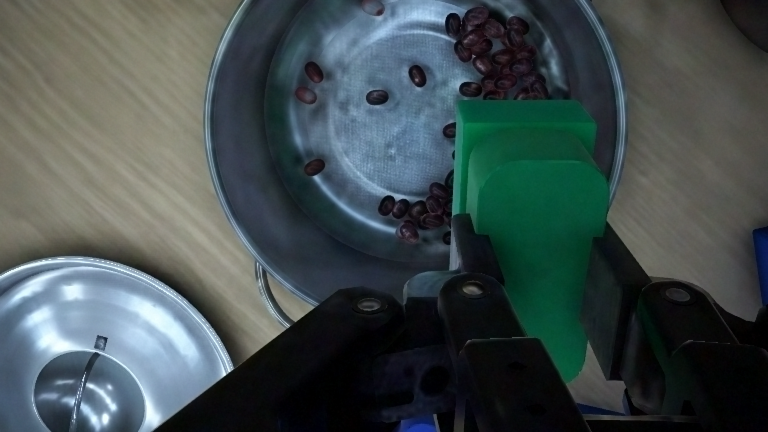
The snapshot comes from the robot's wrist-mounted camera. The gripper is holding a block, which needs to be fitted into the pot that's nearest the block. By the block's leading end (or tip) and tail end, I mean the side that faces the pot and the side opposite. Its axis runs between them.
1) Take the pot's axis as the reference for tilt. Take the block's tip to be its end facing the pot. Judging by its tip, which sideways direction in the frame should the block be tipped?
Right
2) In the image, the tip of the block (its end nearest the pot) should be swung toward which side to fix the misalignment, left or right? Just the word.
right
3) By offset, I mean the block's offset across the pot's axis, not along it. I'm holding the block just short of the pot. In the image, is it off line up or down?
down
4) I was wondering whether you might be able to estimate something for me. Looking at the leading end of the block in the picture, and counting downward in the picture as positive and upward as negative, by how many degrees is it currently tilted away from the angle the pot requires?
-12°
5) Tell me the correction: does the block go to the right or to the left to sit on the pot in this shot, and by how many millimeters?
To the left, 27.2 millimeters
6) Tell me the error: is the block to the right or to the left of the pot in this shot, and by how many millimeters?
To the right, 27.2 millimeters
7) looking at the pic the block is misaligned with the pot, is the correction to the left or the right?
to the left
